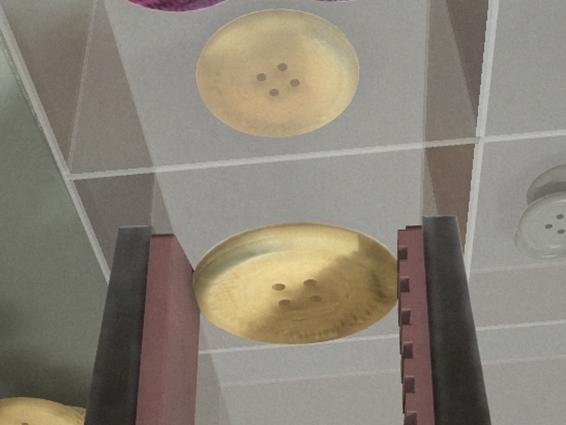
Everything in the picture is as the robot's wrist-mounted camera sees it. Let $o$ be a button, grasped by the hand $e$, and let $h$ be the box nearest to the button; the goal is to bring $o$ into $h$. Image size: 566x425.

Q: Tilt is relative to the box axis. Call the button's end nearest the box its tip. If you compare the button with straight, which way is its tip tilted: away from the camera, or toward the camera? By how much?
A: Toward the camera, 4 degrees
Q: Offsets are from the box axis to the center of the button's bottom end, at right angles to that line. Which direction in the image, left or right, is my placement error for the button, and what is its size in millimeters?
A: Right, 1 mm
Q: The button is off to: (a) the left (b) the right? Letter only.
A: b
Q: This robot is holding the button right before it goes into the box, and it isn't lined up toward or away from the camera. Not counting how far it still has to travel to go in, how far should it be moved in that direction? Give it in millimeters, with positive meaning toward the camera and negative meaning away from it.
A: -8 mm
